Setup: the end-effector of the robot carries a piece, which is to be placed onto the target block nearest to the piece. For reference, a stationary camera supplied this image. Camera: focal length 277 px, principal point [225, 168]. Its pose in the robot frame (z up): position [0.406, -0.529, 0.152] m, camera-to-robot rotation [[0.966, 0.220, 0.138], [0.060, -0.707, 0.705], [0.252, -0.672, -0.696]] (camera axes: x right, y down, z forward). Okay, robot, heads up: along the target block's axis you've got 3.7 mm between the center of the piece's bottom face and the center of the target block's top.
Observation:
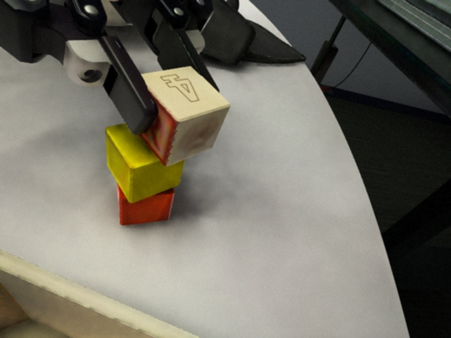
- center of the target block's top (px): [146, 138]
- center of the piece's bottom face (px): [172, 137]
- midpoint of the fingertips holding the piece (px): [179, 115]
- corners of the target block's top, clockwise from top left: [103, 126], [159, 114], [189, 150], [131, 168]
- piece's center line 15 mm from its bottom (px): [179, 114]
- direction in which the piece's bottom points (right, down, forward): [-0.33, 0.61, 0.72]
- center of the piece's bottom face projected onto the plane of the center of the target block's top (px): [172, 142]
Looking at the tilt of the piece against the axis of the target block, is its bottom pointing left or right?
left
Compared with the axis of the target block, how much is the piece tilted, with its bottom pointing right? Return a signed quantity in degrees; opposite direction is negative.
-4
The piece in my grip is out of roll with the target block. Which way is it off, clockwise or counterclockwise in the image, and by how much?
Counterclockwise, by 6°.
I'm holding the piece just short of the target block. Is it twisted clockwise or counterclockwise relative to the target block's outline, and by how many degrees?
Counterclockwise, 6 degrees.
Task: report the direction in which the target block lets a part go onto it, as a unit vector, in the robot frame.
[0.00, 0.00, -1.00]
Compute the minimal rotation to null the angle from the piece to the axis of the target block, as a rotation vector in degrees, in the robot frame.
[-3, -5, 0]
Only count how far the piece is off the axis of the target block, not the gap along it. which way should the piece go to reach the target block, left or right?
left
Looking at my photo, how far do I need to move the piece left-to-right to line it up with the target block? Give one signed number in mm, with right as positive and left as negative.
-12 mm
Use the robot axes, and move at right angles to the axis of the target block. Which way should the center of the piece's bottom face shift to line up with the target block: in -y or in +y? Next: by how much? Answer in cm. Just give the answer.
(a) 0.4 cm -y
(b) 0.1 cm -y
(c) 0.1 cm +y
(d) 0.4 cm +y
b
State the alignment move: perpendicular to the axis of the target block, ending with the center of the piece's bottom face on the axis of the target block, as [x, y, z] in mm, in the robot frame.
[-12.3, -1.4, 0.0]
